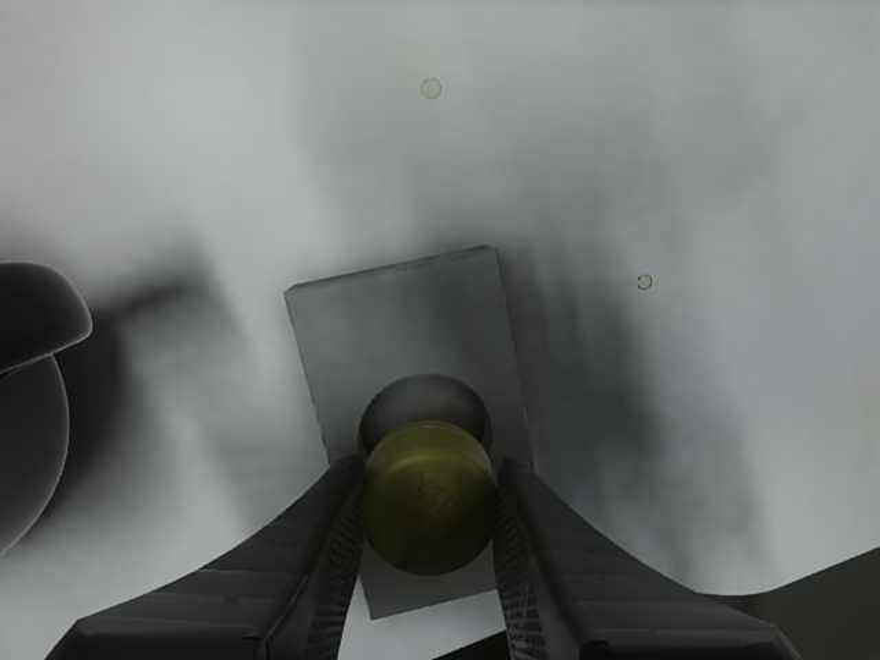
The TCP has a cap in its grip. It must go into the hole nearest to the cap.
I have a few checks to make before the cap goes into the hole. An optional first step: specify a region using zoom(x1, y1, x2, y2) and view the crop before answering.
zoom(240, 270, 550, 580)
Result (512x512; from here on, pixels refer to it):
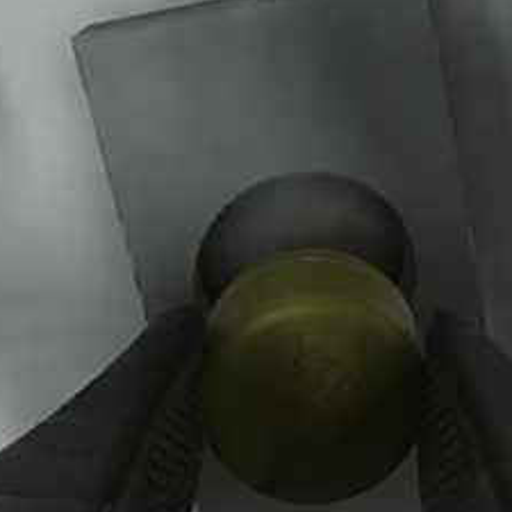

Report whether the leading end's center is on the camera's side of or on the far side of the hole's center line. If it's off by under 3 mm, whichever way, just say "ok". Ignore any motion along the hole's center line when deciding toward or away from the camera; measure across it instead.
Far side

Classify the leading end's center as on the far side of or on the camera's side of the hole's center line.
Far side

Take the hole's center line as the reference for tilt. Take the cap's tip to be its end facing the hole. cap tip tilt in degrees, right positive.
3

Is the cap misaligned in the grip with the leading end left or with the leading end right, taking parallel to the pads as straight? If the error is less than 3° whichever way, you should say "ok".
ok
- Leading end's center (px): (311, 347)
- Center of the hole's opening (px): (307, 278)
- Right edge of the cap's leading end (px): (415, 329)
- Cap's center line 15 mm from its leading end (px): (313, 400)
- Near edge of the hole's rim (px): (288, 172)
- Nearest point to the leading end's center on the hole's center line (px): (310, 296)
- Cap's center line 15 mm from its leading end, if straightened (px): (320, 402)
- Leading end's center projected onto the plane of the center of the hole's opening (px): (307, 326)
